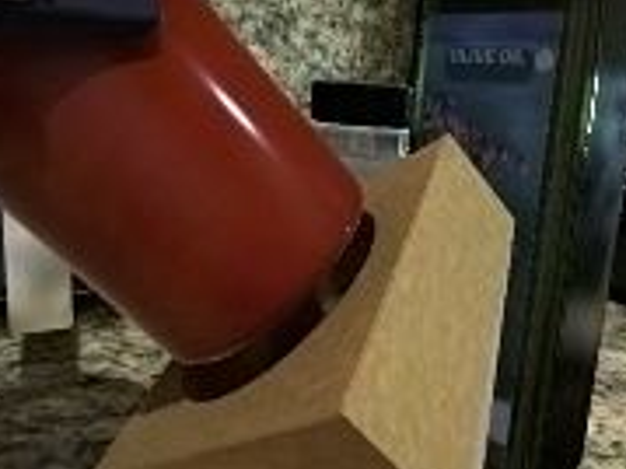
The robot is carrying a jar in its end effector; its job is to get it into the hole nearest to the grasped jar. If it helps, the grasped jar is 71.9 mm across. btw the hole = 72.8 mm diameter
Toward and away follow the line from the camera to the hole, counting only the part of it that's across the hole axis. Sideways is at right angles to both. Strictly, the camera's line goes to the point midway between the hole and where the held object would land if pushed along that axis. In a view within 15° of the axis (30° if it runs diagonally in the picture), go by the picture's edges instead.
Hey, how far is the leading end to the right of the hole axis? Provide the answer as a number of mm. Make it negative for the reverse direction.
4.4

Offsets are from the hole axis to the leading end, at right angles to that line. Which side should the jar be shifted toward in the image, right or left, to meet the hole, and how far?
Left, 4.4 mm

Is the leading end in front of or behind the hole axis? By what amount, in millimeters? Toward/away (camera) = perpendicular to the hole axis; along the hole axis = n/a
Can't tell exactly from this view: probably between 2.0 mm in front and 12.0 mm behind. A closer look or another angle would help.

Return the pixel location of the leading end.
[273, 271]

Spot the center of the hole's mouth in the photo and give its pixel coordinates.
[277, 296]

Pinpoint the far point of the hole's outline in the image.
[254, 272]

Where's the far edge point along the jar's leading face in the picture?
[251, 250]

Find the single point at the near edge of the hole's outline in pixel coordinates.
[310, 333]

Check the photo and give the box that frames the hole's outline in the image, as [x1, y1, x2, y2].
[182, 210, 375, 402]

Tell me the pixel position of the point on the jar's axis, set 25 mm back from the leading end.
[213, 210]

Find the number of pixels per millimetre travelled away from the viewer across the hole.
1.1

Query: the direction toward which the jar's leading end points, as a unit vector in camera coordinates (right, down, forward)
[0.61, 0.71, 0.34]

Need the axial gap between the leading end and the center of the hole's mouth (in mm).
5.7 mm

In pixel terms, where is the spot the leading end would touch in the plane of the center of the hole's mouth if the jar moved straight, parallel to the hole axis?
[286, 284]

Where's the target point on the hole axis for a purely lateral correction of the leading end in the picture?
[263, 283]
